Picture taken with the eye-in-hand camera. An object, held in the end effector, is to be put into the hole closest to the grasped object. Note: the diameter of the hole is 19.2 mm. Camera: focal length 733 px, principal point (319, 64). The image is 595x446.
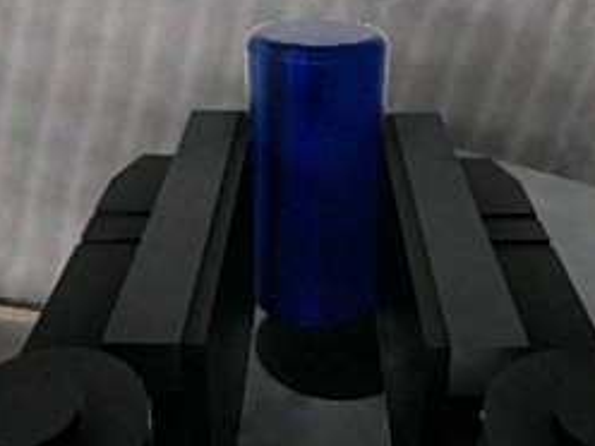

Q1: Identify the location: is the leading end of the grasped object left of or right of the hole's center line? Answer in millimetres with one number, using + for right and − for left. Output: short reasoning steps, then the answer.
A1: Leading end at (313, 289), hole at (336, 340)
Gap along the axis ≈ 7.1 mm
Pushed straight in, it lands at (312, 342)
Its miss has a component of 24.7 px left
Scale that way ≈ 8.55 px/mm
Offset = 24.7 / 8.55 = 2.9 mm
=> -2.9

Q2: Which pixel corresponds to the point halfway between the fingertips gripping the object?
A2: (316, 219)

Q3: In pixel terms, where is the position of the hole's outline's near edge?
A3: (336, 400)

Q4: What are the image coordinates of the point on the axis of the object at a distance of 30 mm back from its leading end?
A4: (317, 32)

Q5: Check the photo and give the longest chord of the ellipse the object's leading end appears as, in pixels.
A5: 123 px

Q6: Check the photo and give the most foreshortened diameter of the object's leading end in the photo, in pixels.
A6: 70 px

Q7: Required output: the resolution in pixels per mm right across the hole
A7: 8.5

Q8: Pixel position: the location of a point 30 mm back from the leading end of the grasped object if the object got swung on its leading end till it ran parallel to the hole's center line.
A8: (321, 34)

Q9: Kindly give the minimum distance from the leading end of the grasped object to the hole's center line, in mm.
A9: 2.9 mm
